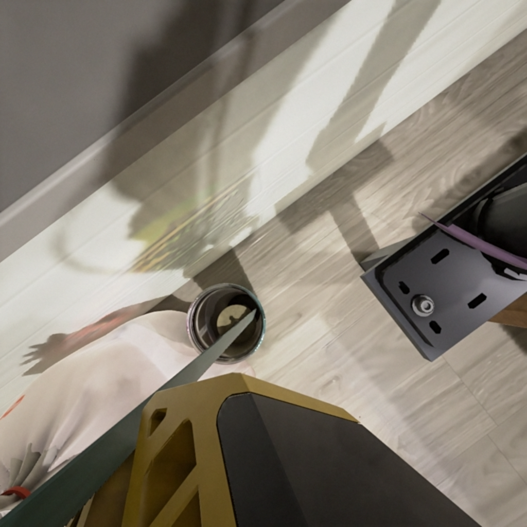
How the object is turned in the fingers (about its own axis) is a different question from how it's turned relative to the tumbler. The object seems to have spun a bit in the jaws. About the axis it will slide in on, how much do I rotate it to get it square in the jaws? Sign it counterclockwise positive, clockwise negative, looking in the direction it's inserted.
-20°

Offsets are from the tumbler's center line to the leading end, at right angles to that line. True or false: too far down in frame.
False

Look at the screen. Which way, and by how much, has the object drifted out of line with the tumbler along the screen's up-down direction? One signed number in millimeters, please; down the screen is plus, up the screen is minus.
-13 mm

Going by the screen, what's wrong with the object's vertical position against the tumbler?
It's high

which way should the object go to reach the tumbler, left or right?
left

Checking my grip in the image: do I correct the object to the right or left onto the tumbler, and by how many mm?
Left, 34 mm

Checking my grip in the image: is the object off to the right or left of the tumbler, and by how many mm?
Right, 34 mm
